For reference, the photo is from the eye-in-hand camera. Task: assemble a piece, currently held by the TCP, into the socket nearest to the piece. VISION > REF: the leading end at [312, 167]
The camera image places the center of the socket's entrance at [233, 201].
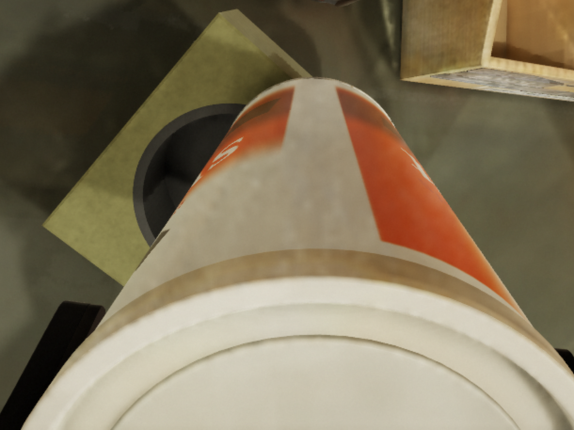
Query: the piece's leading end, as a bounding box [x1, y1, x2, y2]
[222, 76, 403, 250]

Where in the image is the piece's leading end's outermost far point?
[296, 249]

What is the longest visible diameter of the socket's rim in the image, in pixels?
181 px

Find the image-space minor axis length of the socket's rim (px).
167 px

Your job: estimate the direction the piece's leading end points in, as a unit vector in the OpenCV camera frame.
[0.00, -0.26, 0.97]

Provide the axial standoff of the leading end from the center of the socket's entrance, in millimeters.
2.5 mm

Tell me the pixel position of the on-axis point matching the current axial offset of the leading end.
[232, 204]

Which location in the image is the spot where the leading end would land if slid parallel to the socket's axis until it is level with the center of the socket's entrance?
[312, 165]

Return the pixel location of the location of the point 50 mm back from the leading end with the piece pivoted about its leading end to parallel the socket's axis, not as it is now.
[314, 210]

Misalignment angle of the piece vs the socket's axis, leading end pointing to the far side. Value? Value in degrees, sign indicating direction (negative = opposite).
1

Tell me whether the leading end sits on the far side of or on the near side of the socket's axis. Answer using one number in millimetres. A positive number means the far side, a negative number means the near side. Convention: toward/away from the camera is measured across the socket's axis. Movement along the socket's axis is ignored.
-22.7

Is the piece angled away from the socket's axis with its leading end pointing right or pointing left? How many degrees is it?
right, 1 degree
